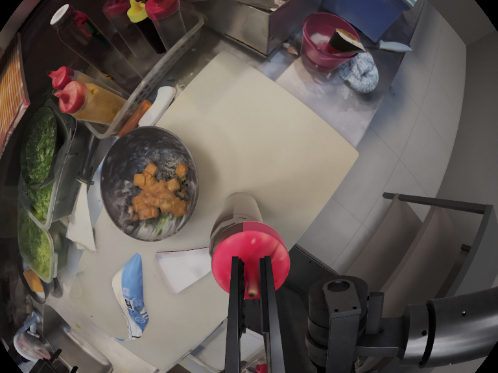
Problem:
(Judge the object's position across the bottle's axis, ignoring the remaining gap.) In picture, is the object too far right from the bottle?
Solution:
Yes
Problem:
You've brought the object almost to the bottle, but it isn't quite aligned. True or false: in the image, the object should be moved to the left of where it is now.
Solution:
True
